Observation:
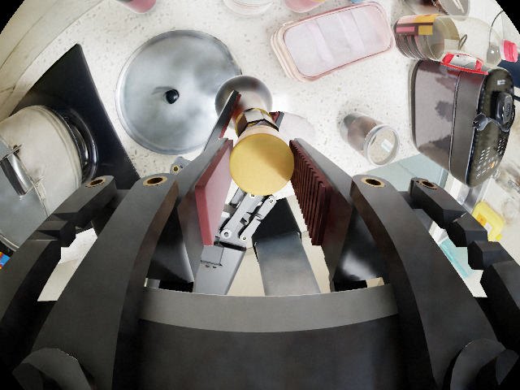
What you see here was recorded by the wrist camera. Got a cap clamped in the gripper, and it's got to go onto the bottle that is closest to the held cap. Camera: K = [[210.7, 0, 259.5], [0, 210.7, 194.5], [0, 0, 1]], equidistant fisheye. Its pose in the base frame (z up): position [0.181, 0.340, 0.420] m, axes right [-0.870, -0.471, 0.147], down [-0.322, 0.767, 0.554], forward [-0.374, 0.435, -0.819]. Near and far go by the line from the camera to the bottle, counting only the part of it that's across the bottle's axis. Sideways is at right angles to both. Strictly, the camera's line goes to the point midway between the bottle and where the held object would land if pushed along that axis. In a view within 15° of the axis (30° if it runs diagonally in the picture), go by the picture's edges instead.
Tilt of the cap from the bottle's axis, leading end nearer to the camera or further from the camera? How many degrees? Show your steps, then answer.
If it were straight, the cap would be seen about 24° from end-on
It's seen about 15° from end-on
Its back end leans 24 - 15 = 9° nearer to the camera, so its leading end points further from the camera
Final answer: 9 degrees further
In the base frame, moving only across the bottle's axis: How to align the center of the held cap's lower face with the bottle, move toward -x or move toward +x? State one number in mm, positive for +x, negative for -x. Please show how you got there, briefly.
Move to the right ≈ 2.3 mm, along [-0.64, -0.77, 0.00]
Move further from the camera ≈ -5.6 mm, along [-0.77, 0.64, 0.00]
x: 2.3 × -0.64 + -5.6 × -0.77 = 2.8 mm
Final answer: 2.8
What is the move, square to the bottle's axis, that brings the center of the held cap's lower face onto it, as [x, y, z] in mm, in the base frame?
[2.8, -5.4, 0.0]
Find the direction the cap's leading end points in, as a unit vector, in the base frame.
[-0.19, 0.04, -0.98]
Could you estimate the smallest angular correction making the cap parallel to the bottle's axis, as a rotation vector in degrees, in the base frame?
[-3, -11, 0]
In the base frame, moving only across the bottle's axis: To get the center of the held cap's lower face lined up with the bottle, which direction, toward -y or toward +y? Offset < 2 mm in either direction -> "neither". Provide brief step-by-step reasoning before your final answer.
Move to the right ≈ 2.3 mm, along [-0.64, -0.77, 0.00]
Move further from the camera ≈ -5.6 mm, along [-0.77, 0.64, 0.00]
y: 2.3 × -0.77 + -5.6 × 0.64 = -5.4 mm
Final answer: -y
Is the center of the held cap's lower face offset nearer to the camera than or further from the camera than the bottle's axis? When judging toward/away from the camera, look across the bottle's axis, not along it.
Further
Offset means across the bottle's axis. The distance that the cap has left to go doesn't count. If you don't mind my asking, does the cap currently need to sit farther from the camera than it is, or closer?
closer
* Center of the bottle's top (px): (260, 139)
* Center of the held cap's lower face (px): (261, 150)
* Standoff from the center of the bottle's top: 4.9 mm
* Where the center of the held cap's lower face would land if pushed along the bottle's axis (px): (259, 147)
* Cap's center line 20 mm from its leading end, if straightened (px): (266, 163)
